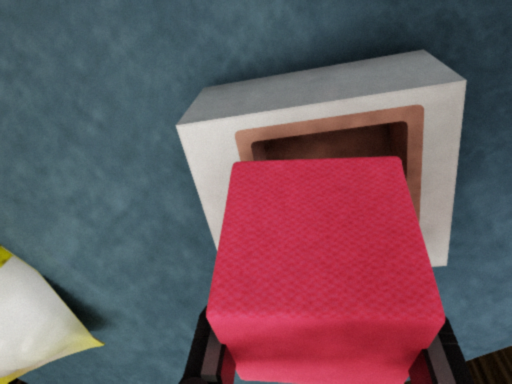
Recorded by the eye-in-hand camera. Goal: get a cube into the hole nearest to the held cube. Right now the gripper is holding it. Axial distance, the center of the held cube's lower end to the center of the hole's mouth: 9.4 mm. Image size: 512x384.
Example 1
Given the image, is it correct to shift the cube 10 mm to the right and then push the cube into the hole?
No. Tilt the cube's tail end 15.6° toward the viewer, pivoting on its leading end. Twist it 6.1° anticlockwise, as seen from its tail end. Then make that move, and guide it straight in.
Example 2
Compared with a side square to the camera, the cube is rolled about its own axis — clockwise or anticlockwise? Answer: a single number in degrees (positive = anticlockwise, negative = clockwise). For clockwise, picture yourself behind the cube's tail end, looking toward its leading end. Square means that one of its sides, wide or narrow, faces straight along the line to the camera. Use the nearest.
-2.0
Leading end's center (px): (313, 208)
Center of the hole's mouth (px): (332, 196)
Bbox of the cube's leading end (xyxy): [232, 153, 400, 248]
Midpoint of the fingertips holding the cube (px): (317, 307)
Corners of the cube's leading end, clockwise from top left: (232, 159), (400, 153), (377, 247), (251, 248)
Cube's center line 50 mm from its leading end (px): (318, 306)
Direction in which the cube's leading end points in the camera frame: [0.07, -0.75, 0.66]
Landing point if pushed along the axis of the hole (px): (312, 198)
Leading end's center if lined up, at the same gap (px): (334, 207)
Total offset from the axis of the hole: 10 mm
